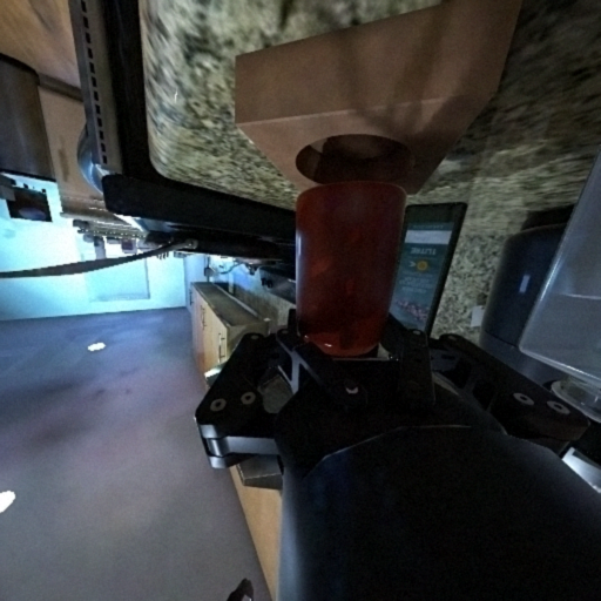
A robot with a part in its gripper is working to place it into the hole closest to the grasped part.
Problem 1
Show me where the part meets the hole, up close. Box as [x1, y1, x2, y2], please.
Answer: [160, 50, 470, 360]
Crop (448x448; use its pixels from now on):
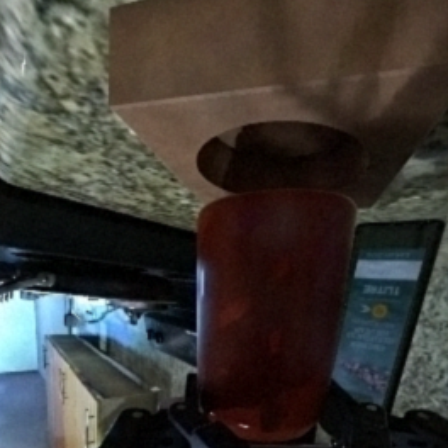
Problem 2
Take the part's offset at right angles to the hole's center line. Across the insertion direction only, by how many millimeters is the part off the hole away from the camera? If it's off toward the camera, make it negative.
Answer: +3 mm
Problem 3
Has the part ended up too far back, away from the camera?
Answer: Yes
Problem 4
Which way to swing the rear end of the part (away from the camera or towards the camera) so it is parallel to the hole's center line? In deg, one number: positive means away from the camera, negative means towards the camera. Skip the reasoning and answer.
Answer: -4
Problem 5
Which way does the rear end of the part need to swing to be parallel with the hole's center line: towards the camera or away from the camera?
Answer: Towards
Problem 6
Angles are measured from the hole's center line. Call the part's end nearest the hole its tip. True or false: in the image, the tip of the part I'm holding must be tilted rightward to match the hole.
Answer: True
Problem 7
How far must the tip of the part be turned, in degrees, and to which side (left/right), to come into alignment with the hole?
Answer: 4 degrees, right
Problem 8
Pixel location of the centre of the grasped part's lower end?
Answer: (273, 208)
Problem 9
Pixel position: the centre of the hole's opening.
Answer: (276, 171)
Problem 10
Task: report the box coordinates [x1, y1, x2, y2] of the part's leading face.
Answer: [200, 186, 355, 221]
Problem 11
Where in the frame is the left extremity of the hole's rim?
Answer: (197, 169)
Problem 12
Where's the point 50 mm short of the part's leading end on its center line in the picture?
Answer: (265, 314)
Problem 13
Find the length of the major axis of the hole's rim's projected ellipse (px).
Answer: 173 px
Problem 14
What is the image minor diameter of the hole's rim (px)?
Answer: 78 px
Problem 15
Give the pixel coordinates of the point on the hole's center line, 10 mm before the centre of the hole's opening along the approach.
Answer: (273, 195)
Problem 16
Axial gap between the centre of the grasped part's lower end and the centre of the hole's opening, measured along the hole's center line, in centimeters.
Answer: 1.4 cm
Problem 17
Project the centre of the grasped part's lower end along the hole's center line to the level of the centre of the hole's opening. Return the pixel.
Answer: (278, 174)
